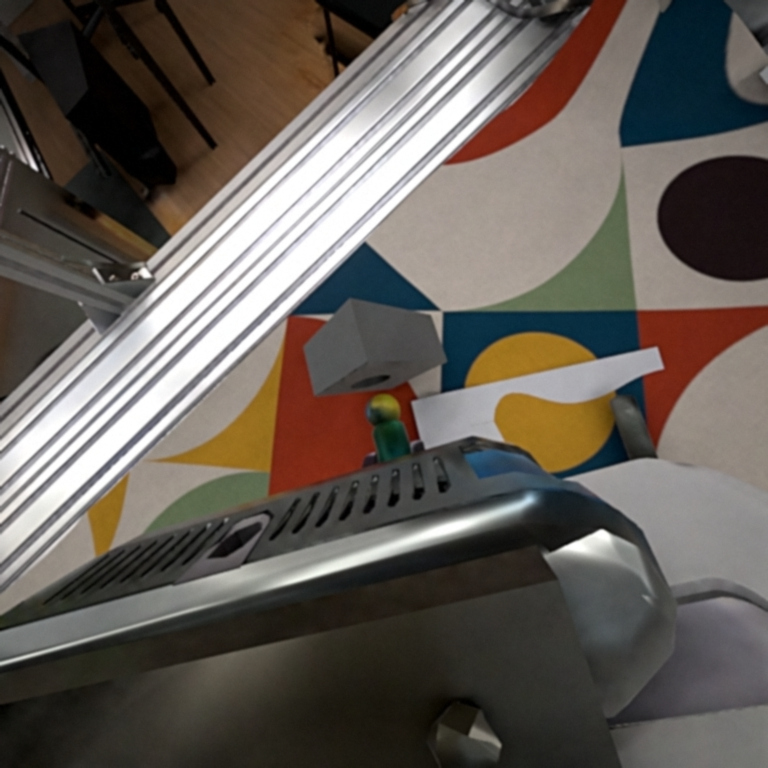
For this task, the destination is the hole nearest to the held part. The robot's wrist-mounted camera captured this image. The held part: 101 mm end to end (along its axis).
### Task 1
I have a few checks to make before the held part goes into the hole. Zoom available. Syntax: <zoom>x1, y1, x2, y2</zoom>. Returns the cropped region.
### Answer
<zoom>320, 360, 430, 470</zoom>
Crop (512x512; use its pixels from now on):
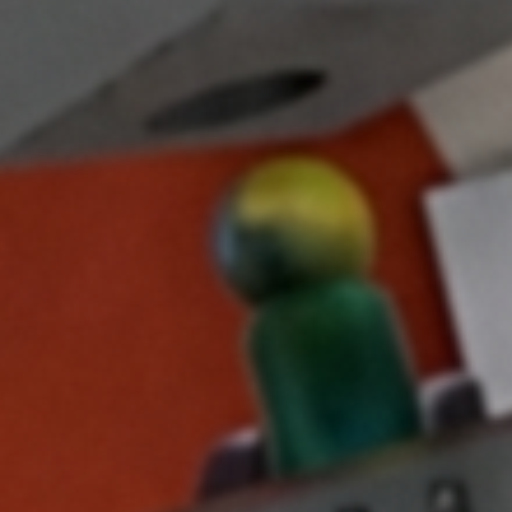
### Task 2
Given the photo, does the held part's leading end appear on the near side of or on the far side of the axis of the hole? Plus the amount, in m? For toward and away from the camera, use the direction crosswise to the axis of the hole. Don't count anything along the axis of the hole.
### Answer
Can't tell exactly from this view: somewhere between 0.0030 m to the near side and 0.0130 m to the far side. A closer look or another angle would help.
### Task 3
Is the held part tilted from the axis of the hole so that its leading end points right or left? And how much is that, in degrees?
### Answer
Left, 1 degree
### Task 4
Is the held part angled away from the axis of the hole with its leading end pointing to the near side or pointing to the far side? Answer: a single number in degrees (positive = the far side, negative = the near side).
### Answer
7
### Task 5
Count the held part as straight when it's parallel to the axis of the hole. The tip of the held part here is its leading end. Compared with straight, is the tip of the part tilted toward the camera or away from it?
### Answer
The tip is tilted 7° away from the camera.
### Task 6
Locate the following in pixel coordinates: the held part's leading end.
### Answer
(269, 164)
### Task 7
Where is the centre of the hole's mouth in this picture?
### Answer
(235, 103)
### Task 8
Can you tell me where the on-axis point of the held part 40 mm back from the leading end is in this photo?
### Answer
(341, 406)
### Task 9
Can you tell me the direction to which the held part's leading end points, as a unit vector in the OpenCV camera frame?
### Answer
[-0.28, -0.91, 0.31]
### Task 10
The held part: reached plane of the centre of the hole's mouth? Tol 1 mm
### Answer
No
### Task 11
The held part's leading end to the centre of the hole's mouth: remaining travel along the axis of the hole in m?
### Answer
0.0113 m
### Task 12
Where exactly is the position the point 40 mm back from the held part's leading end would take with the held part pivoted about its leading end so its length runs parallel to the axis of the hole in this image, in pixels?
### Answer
(337, 407)
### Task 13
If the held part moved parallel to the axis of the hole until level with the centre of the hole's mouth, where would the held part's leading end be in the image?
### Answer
(251, 99)
